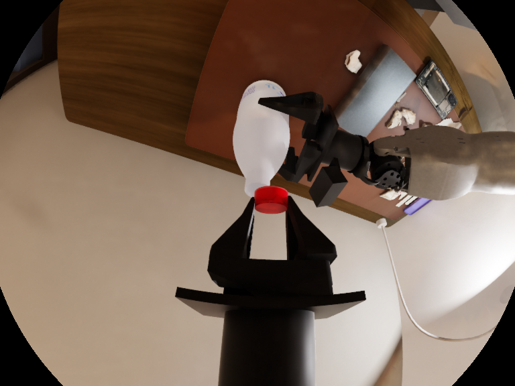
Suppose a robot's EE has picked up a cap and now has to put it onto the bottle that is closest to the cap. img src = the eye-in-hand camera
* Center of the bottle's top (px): (257, 190)
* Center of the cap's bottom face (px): (271, 193)
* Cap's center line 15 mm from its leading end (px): (270, 208)
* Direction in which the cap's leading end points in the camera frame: [0.05, -0.91, 0.42]
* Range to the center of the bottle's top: 18.3 cm
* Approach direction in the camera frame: [0.06, -0.77, 0.64]
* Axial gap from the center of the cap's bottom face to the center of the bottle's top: 7.1 mm
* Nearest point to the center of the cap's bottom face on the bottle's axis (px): (256, 196)
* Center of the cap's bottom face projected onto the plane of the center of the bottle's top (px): (271, 187)

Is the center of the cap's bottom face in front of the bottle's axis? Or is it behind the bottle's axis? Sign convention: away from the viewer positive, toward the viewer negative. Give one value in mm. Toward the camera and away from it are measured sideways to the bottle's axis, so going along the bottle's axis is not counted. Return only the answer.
-5.6

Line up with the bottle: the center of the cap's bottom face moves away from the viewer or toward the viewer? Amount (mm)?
Away, 5.6 mm

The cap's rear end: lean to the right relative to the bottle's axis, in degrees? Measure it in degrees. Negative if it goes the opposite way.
0

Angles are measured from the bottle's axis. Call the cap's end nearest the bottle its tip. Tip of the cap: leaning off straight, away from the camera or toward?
Toward

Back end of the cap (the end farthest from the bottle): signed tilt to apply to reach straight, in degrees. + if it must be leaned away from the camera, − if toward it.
-15°
